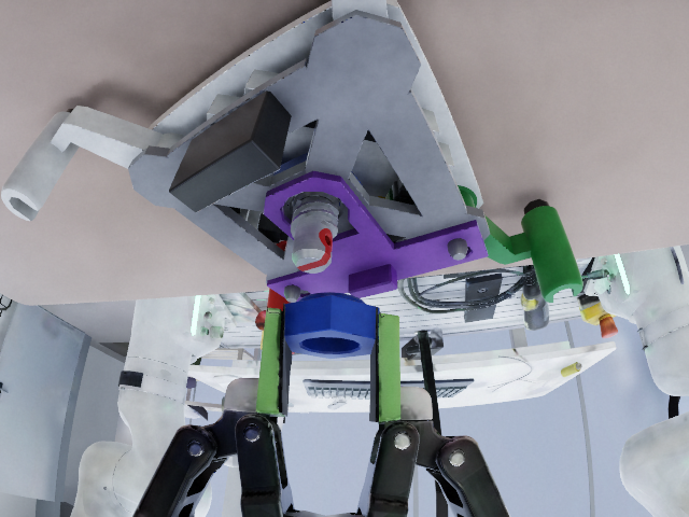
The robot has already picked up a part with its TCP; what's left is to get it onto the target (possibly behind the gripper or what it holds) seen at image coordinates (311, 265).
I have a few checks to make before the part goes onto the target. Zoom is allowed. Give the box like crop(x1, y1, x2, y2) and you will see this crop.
crop(260, 260, 390, 390)
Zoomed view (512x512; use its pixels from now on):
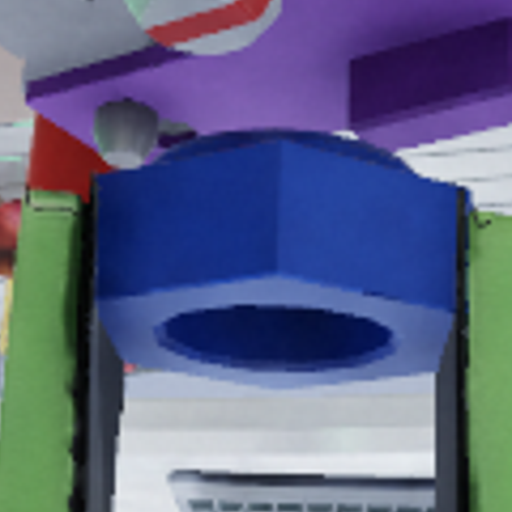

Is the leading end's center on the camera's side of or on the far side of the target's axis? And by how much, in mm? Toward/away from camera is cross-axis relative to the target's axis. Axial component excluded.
2.1 mm to the far side

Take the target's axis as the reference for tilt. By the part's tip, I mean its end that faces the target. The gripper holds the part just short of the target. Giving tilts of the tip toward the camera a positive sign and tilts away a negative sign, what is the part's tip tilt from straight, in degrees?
+3°

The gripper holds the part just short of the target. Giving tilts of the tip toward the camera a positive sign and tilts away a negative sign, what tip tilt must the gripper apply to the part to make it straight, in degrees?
-3°

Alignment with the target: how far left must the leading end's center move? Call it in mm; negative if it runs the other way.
9.0

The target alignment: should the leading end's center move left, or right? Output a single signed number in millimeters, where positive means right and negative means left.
-9.0

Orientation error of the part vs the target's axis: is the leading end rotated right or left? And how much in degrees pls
0 degrees

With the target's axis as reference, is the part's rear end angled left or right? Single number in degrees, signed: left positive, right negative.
0
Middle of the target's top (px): [200, 24]
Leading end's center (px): [282, 182]
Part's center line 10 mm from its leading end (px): [279, 280]
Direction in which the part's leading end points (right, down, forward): [0.02, -0.87, 0.50]
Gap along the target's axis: 16.0 mm
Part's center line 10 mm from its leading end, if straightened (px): [279, 278]
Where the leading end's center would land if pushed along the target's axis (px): [288, 41]
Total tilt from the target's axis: 3 degrees
